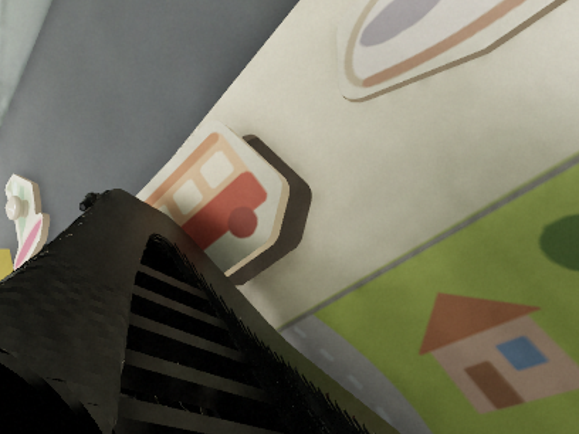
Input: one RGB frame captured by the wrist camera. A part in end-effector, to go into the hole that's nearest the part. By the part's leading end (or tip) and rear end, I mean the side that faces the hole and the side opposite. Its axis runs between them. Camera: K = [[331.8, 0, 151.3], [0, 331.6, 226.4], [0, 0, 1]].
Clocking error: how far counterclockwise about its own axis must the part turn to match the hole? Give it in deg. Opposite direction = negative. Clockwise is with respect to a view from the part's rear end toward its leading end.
-1
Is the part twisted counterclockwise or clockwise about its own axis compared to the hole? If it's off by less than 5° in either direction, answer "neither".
neither
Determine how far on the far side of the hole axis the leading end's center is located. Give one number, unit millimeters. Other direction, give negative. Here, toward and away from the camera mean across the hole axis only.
0.5
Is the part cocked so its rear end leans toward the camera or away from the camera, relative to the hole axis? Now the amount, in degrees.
8° toward
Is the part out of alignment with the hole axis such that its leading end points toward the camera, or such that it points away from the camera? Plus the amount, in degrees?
8° away
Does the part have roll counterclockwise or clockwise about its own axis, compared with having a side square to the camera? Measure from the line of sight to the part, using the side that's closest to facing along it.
Counterclockwise
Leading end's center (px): x=160, y=253
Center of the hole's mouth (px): x=191, y=253
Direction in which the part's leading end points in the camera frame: [0.64, 0.07, 0.76]
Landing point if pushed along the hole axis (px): x=190, y=253
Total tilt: 8°
